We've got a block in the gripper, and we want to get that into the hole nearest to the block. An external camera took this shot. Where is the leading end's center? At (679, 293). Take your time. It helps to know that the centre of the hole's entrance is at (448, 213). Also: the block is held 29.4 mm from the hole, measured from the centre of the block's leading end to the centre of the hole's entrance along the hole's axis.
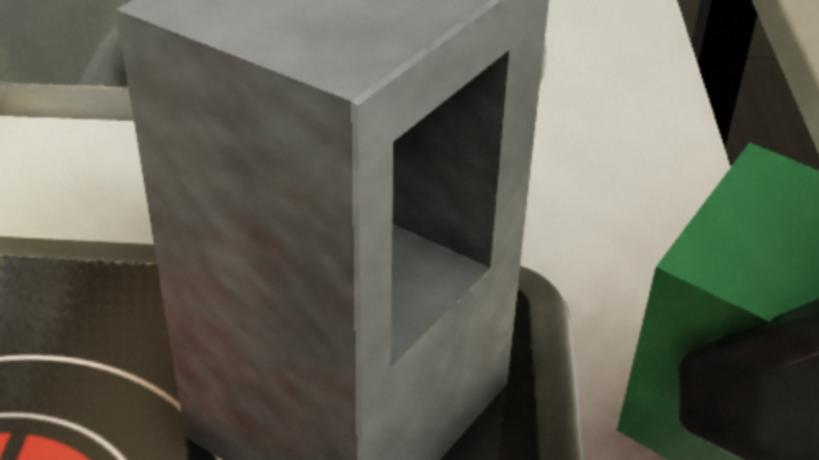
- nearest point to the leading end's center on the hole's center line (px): (642, 297)
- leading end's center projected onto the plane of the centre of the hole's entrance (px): (499, 217)
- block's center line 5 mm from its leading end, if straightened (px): (713, 308)
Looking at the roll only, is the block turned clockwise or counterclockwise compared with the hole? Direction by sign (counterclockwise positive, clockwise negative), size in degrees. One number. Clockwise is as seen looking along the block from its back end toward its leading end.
9
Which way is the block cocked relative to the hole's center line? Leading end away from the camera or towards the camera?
towards
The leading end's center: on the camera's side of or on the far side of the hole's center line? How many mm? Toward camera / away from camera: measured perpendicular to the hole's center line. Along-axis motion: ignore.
far side, 18 mm
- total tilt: 4°
